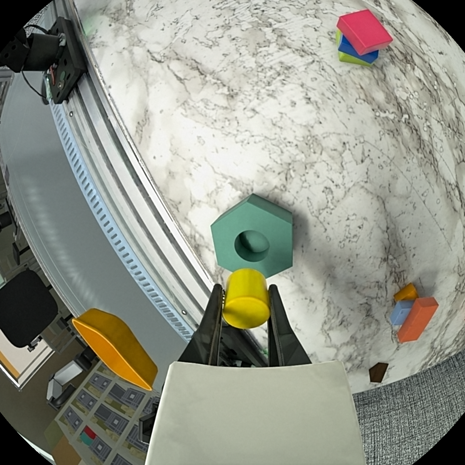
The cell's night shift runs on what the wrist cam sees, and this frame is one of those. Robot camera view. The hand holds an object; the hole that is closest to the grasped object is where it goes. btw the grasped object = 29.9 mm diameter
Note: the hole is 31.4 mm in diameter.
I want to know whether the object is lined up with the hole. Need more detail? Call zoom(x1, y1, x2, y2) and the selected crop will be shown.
zoom(170, 210, 320, 360)
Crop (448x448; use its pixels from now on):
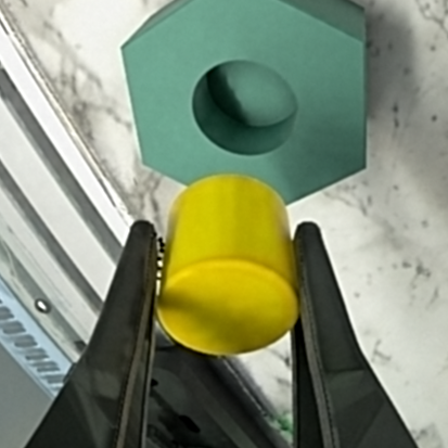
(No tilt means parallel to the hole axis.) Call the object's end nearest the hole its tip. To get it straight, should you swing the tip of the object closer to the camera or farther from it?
closer
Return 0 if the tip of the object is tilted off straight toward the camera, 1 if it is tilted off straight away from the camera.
1
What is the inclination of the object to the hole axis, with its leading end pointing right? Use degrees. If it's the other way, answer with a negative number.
-11.7
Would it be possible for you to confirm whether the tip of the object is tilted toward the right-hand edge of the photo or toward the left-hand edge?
It is tilted toward the left-hand edge.
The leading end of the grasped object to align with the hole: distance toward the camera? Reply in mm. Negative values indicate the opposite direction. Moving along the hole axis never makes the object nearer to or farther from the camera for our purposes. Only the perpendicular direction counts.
+10
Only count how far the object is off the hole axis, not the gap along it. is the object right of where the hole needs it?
yes
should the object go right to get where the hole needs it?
no
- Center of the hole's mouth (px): (244, 109)
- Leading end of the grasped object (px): (228, 222)
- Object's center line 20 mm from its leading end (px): (228, 277)
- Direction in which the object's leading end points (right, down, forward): [0.05, -0.41, 0.91]
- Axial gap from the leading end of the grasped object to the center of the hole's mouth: 37 mm
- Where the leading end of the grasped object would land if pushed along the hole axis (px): (253, 145)
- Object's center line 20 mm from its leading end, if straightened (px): (209, 276)
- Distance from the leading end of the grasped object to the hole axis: 12 mm
